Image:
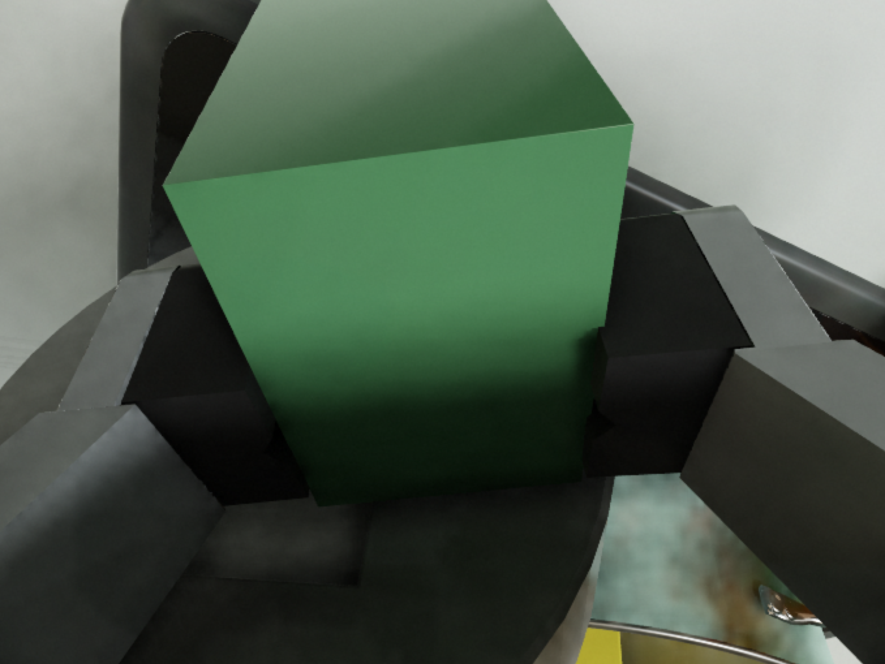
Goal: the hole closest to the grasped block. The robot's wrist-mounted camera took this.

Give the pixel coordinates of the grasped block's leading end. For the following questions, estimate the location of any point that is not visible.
(435, 354)

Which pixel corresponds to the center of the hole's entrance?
(267, 398)

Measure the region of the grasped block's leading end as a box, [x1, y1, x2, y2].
[318, 248, 581, 507]

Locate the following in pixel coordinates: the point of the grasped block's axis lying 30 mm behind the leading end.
(402, 124)

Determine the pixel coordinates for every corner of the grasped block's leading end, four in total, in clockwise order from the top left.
(339, 270), (517, 248), (581, 482), (318, 507)

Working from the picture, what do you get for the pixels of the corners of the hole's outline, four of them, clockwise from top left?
(213, 286), (412, 279), (358, 586), (62, 566)

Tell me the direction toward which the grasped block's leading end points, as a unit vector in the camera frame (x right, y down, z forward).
[0.12, 0.72, 0.68]

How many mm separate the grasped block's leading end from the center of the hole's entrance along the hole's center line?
1.3 mm

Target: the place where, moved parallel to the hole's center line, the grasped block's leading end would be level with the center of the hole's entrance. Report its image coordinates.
(437, 361)

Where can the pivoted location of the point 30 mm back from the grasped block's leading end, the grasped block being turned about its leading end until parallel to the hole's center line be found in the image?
(392, 126)

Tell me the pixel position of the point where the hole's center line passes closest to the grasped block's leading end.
(263, 392)

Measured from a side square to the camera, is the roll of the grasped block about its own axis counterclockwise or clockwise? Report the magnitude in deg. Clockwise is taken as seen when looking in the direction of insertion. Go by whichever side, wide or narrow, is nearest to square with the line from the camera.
clockwise, 2°

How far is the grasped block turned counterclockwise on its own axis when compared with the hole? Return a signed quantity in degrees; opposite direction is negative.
9

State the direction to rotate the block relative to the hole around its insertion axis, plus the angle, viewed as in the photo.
clockwise, 9°

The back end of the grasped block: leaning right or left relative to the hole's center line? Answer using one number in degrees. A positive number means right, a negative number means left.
2

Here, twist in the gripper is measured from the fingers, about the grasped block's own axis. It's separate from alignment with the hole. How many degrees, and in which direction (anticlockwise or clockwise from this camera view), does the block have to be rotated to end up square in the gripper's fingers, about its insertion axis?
2°, clockwise
